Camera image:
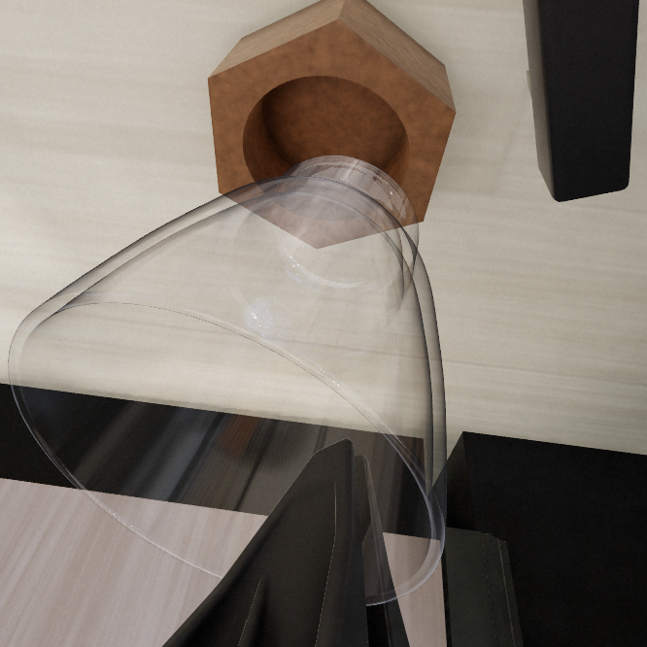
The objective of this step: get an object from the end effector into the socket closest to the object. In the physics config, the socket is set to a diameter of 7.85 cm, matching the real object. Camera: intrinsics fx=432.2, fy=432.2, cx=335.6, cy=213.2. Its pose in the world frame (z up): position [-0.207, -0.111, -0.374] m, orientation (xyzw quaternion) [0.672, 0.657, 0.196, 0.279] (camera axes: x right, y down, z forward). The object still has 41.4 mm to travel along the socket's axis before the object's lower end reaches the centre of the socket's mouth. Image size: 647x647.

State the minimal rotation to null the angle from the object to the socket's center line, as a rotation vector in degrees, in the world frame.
[-9, 11, 0]
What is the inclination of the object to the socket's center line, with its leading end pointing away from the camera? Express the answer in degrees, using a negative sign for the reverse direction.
9
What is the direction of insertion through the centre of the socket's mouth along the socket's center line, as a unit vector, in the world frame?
[0.00, 0.00, -1.00]
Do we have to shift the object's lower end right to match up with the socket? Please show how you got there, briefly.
Leading end at [341, 226], socket at [325, 157]
Gap along the axis ≈ 41.4 mm
Pushed straight in, it lands at [350, 168]
Its miss has a component of 26.6 px right
Scale that way ≈ 2.12 px/mm
Offset = 26.6 / 2.12 = 12.5 mm
Answer: no
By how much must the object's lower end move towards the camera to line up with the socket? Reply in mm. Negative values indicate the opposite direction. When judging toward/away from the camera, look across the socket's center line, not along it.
3.9
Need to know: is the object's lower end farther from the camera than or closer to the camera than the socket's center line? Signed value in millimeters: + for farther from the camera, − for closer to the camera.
3.9
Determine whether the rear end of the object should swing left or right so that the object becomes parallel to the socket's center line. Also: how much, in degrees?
11° right
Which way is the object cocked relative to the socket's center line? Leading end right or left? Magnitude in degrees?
11° right
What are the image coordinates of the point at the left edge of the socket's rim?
[242, 141]
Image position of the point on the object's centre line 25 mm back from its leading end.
[323, 260]
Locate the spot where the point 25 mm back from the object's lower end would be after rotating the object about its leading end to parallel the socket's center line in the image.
[335, 271]
